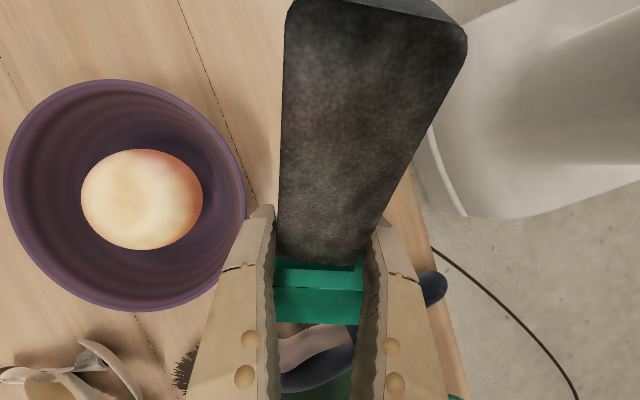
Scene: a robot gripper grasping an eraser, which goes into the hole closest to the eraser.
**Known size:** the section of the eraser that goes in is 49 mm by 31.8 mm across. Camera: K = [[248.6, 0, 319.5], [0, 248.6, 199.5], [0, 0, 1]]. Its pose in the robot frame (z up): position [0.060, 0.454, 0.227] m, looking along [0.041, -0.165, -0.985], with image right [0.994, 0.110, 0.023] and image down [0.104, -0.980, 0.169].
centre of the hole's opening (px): (314, 248)
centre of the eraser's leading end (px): (315, 242)
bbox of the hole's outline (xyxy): [272, 228, 355, 271]
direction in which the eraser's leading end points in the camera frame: [-0.15, 0.65, 0.75]
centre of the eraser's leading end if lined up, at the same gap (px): (314, 244)
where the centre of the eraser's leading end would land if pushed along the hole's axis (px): (315, 246)
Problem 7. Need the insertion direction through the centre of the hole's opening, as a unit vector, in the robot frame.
[0.04, -0.88, -0.48]
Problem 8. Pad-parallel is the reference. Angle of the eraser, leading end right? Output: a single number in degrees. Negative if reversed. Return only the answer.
-5
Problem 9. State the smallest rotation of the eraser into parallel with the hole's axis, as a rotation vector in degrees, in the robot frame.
[-10, -3, 4]
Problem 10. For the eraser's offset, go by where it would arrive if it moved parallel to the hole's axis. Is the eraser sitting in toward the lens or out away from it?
out
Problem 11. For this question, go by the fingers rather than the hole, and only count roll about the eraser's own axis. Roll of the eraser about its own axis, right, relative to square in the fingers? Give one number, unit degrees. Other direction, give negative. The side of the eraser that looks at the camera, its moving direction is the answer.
-2
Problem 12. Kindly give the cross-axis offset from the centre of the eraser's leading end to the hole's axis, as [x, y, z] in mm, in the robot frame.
[-0.5, -0.8, 1.4]
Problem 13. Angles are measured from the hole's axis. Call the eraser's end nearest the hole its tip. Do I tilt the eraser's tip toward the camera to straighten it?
Yes.
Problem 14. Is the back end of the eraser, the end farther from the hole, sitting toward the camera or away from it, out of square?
Toward the camera
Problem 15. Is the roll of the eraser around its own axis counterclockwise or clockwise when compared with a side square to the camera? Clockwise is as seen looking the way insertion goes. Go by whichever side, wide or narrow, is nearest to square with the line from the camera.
counterclockwise
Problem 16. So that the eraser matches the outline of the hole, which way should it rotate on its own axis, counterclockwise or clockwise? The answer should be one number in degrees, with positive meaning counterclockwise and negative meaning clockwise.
+1
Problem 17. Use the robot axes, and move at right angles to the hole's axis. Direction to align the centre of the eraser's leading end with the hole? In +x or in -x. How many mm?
0.5 mm -x
